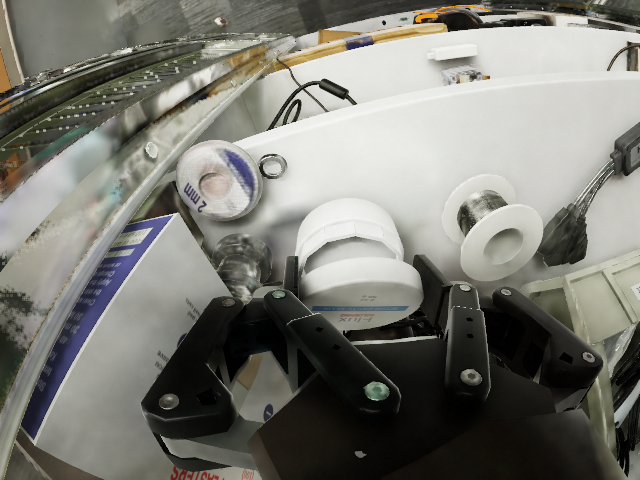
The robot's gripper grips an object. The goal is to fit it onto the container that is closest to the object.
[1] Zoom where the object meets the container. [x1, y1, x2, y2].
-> [250, 190, 480, 420]
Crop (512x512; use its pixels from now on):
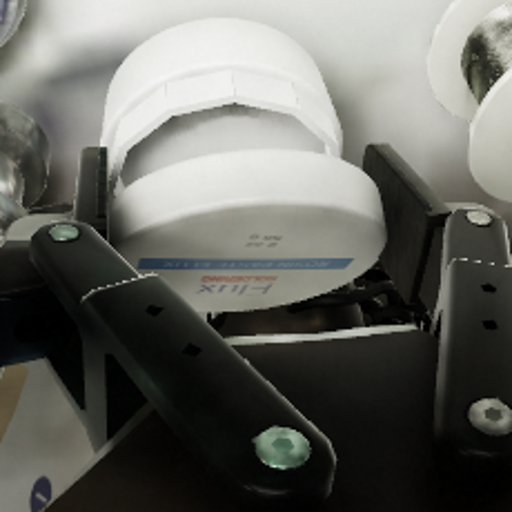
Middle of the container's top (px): (226, 190)
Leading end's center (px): (241, 218)
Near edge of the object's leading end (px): (232, 147)
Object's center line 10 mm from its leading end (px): (245, 258)
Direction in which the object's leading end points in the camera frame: [-0.04, -0.82, 0.57]
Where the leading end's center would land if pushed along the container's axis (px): (237, 190)
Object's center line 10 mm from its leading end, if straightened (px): (246, 251)
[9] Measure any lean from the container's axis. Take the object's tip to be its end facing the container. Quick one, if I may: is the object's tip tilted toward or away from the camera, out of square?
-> Toward
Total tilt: 16.5 degrees
